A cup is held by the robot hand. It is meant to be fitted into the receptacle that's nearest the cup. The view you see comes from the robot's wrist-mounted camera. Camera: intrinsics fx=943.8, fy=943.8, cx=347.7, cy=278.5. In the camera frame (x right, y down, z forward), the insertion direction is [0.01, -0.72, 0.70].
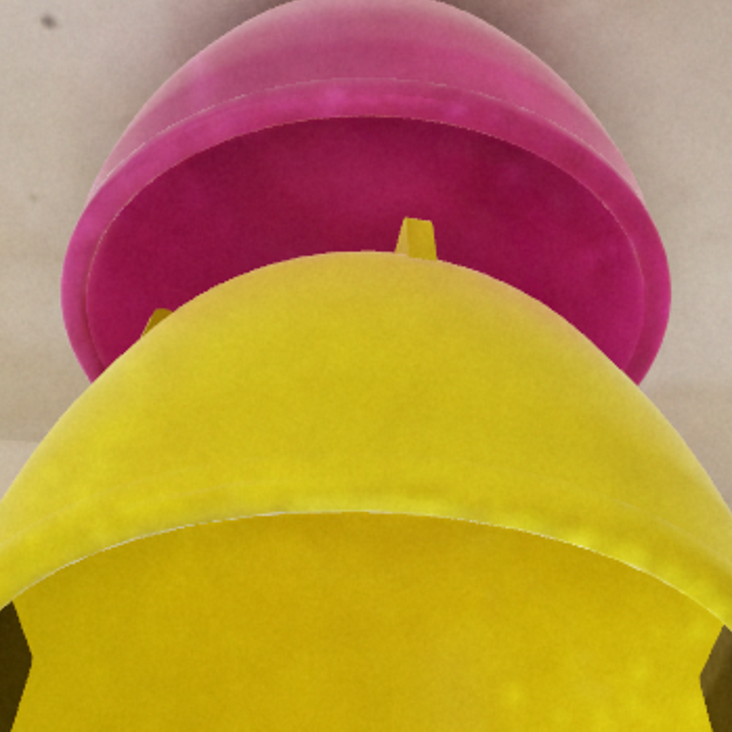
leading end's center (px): (367, 399)
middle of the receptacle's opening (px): (363, 344)
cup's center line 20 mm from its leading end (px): (363, 579)
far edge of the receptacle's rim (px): (364, 493)
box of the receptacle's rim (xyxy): [84, 118, 648, 491]
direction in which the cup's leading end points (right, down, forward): [0.03, -0.62, 0.78]
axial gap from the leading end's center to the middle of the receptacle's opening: 4.6 mm
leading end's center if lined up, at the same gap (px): (363, 380)
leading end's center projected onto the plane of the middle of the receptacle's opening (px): (367, 363)
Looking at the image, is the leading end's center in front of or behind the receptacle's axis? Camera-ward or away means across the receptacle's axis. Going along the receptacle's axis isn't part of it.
behind
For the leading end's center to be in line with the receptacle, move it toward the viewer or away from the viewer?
toward
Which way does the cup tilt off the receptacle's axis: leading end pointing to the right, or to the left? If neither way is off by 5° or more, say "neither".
neither
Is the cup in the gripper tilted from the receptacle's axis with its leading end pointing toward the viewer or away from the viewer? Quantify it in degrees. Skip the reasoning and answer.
7° away
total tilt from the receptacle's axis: 7°
